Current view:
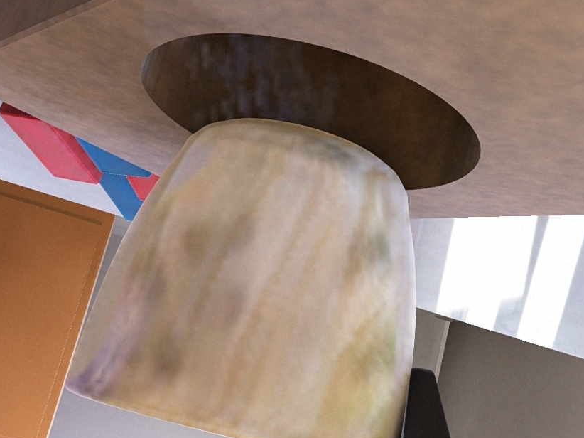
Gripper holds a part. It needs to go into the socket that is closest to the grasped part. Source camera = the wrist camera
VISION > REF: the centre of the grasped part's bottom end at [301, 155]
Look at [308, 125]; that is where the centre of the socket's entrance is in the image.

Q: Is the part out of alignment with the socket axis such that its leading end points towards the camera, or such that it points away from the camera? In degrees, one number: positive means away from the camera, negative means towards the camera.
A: -1
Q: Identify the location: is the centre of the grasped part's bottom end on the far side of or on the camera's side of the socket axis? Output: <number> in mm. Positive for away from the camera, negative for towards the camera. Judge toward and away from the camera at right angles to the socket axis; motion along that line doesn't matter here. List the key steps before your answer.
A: Leading end at [301, 155], socket at [308, 125]
Gap along the axis ≈ 1.9 mm
Pushed straight in, it lands at [303, 146]
Its miss has a component of 21.0 px away from the camera
Scale that way ≈ 2.01 px/mm
Offset = 21.0 / 2.01 = 10.4 mm
Answer: 10.4
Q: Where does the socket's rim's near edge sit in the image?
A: [328, 48]
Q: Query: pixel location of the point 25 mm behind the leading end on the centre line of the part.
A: [267, 287]
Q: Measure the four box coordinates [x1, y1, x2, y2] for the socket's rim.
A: [141, 33, 480, 190]
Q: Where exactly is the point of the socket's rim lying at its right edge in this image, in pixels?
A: [472, 170]
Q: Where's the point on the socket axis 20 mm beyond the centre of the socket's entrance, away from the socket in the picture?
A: [279, 236]
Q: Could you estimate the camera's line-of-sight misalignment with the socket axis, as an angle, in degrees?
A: 69
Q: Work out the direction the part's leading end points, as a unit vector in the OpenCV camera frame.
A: [0.24, -0.95, 0.19]
